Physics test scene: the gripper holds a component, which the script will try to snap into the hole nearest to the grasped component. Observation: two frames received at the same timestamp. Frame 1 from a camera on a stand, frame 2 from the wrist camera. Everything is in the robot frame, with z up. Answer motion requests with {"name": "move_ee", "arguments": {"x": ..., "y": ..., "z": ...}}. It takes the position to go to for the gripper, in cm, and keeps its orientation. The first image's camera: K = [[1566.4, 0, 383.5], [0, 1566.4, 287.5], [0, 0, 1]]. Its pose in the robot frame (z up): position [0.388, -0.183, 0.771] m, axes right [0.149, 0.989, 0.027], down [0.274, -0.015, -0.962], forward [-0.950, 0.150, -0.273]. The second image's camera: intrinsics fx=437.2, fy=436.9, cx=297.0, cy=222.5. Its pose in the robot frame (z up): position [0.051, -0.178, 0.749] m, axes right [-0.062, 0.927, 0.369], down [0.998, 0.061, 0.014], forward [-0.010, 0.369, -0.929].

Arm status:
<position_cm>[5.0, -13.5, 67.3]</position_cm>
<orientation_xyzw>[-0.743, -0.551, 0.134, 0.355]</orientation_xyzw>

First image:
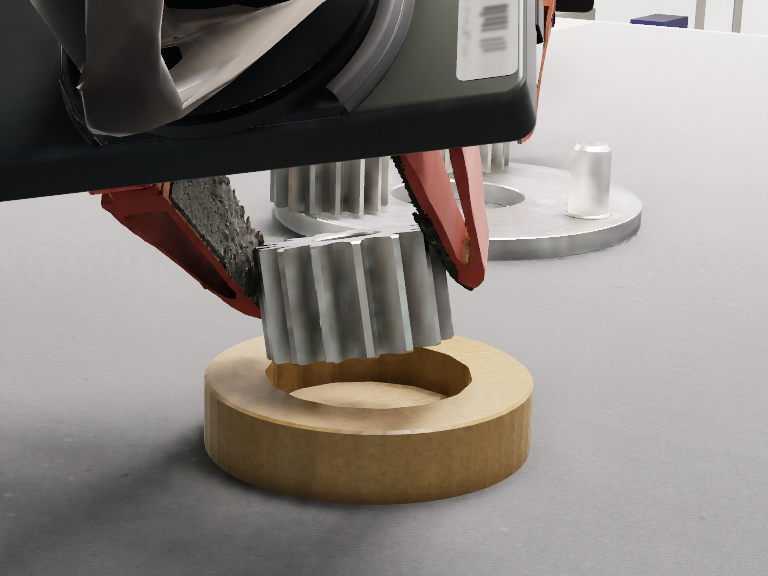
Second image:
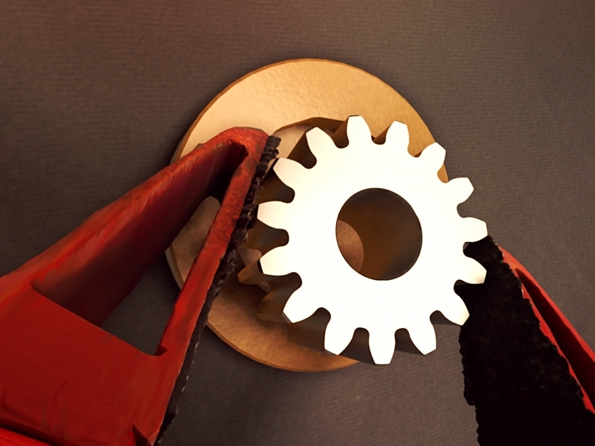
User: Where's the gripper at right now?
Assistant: [5.0, -13.5, 67.3]
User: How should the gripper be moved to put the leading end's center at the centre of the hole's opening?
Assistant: {"name": "move_ee", "arguments": {"x": 4.2, "y": -13.2, "z": 66.4}}
